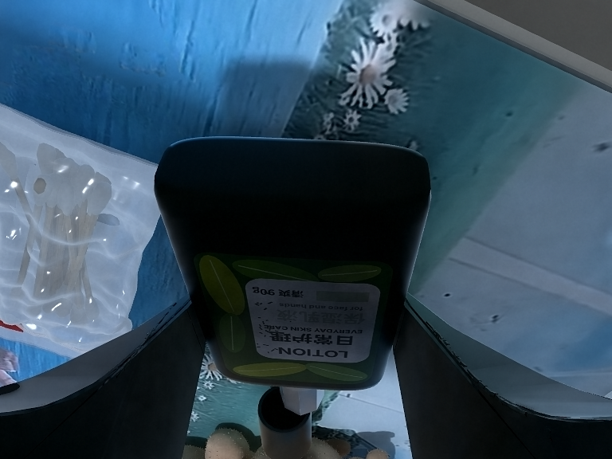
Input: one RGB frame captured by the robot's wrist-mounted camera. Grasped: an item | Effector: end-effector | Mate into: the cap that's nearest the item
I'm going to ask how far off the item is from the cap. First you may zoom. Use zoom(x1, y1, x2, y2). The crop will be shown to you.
zoom(180, 260, 370, 450)
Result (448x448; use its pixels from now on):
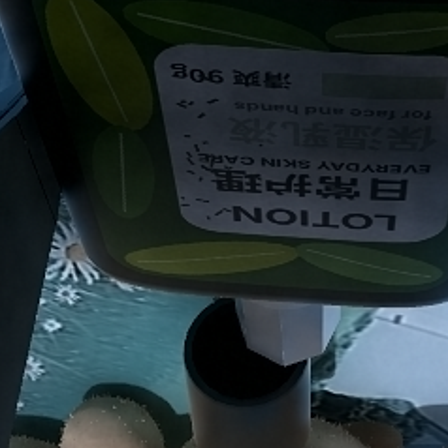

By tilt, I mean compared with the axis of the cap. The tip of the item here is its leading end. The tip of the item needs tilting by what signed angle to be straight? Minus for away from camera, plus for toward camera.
+9.3°

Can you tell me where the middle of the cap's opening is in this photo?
[246, 347]

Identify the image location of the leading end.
[288, 314]

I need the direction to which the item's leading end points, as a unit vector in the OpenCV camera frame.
[0.01, 0.66, 0.75]

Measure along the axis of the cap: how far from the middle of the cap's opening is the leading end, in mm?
9.4 mm

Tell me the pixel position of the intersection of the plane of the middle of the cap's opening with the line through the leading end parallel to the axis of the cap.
[289, 346]

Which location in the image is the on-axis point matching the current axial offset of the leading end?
[244, 315]

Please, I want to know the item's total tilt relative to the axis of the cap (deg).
9.3
